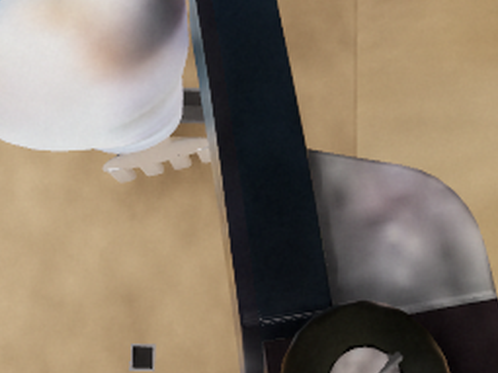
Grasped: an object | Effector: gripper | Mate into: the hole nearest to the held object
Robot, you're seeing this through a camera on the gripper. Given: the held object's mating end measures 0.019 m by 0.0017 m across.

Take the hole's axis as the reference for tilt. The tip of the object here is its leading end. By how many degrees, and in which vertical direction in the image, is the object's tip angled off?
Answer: 14° down

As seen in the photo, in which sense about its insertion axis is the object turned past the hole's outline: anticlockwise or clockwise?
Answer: anticlockwise

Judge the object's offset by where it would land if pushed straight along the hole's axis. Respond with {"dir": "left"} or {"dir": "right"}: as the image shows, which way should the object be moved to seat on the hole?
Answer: {"dir": "left"}

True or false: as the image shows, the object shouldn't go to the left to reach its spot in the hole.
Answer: False

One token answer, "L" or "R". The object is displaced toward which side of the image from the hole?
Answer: R

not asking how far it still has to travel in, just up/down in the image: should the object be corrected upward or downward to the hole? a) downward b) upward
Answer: b

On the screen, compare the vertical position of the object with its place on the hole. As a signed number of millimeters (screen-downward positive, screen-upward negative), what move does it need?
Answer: -10 mm

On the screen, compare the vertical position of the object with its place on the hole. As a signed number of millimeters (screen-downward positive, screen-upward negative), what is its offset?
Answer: +10 mm
